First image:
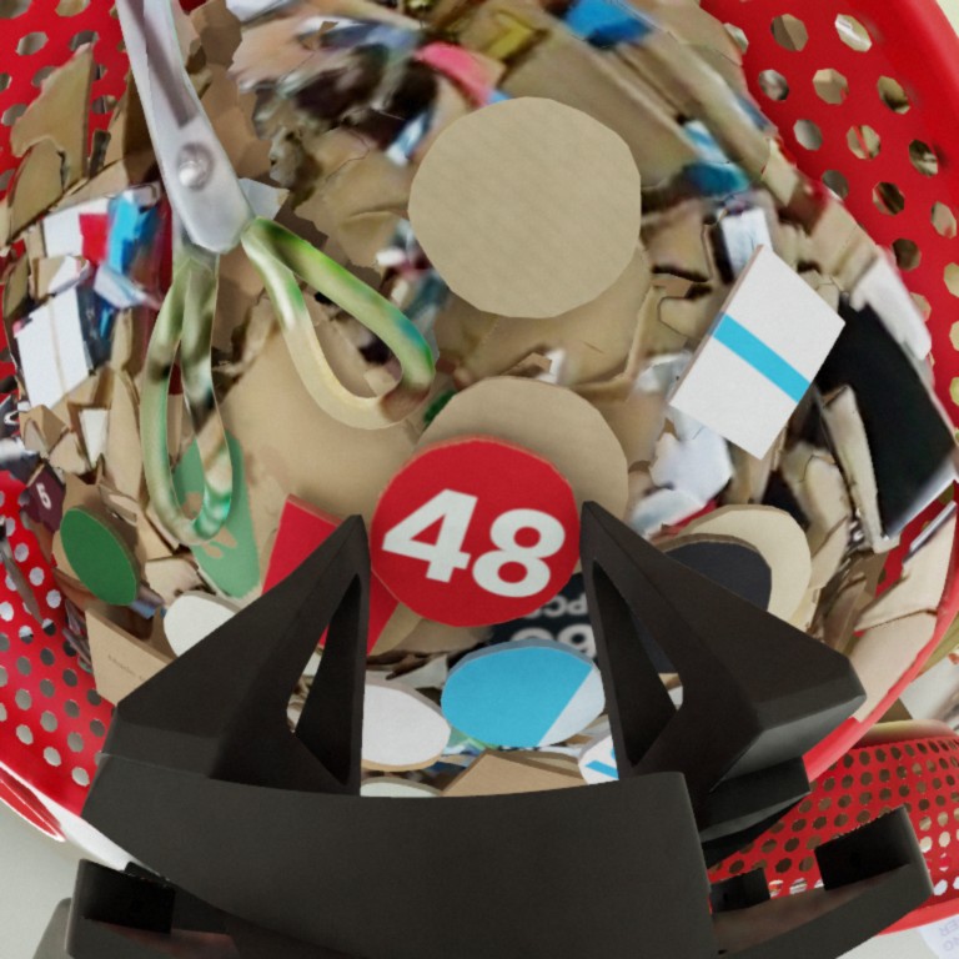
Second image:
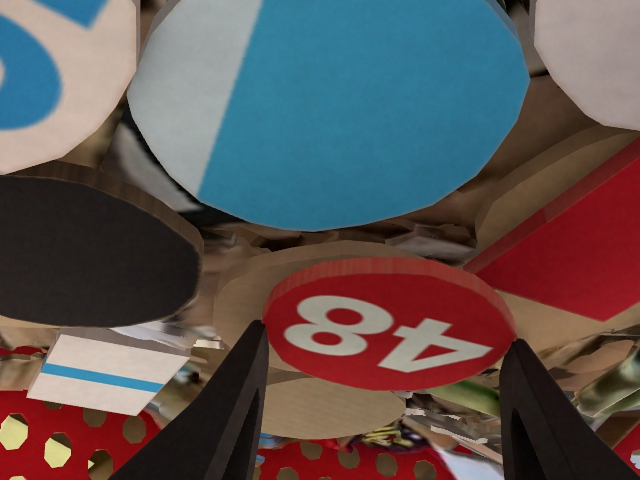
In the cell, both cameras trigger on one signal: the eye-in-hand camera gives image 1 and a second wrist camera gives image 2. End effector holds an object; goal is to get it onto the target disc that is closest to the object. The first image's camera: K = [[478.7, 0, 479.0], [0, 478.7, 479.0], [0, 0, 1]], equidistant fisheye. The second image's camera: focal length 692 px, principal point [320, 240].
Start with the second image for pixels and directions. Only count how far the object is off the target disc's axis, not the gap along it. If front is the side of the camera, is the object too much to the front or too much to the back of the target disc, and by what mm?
Too much to the front, 9 mm.
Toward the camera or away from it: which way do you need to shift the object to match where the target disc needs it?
Away
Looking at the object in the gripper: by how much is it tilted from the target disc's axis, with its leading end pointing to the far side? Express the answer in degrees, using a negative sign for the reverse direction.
1
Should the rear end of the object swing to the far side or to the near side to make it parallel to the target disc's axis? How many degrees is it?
1 deg to the far side
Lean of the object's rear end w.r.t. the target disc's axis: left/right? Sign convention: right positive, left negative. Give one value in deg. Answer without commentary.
-6
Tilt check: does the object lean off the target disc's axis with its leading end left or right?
Right
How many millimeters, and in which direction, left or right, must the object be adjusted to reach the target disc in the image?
13 mm, left
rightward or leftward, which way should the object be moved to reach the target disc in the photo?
leftward
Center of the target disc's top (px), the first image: [520, 494]
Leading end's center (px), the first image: [473, 537]
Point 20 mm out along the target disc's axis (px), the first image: [521, 533]
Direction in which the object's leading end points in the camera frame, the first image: [-0.05, -0.42, 0.91]
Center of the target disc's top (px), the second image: [332, 323]
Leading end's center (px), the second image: [387, 326]
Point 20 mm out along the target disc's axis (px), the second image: [335, 402]
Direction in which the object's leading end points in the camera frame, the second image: [0.08, -0.81, 0.58]
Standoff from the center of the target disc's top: 6 mm
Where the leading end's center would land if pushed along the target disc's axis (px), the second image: [385, 303]
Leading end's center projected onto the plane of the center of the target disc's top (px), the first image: [475, 526]
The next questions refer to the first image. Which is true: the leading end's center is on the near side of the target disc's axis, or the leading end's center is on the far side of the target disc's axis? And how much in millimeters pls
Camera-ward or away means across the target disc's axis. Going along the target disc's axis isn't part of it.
10 mm to the far side
